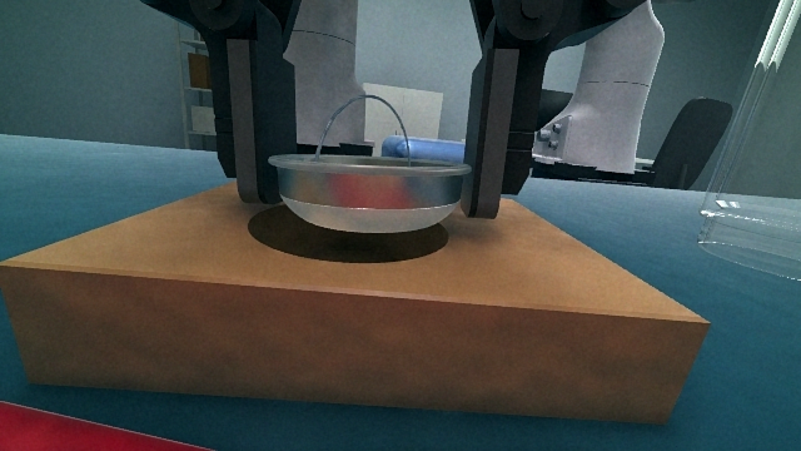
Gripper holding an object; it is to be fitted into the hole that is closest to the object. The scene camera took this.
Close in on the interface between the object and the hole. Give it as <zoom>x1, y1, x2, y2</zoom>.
<zoom>210, 40, 590, 420</zoom>
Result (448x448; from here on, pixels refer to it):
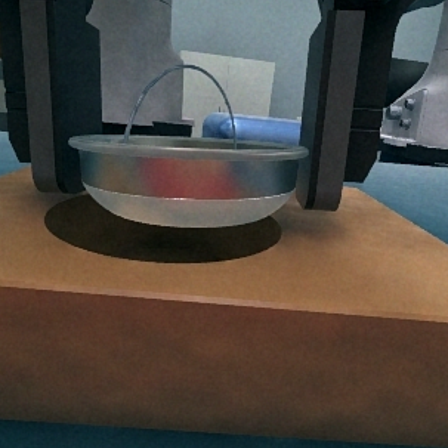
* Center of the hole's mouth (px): (169, 216)
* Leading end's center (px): (190, 208)
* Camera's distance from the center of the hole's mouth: 8.8 cm
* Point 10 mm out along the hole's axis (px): (171, 173)
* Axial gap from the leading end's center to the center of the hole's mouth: 2 mm
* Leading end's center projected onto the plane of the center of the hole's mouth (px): (189, 216)

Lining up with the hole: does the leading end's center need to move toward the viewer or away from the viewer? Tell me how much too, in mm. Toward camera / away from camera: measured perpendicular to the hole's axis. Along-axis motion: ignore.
Toward, 1 mm

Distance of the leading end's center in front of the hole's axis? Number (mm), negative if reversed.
-1

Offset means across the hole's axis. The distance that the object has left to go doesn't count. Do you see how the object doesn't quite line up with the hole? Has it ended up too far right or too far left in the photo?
It's ended up too far right.

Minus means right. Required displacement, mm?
5 mm

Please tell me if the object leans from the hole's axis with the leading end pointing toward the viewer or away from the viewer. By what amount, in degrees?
Toward, 4°

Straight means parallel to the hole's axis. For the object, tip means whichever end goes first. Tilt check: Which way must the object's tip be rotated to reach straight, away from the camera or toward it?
The tip must be rotated 4° away from the camera.
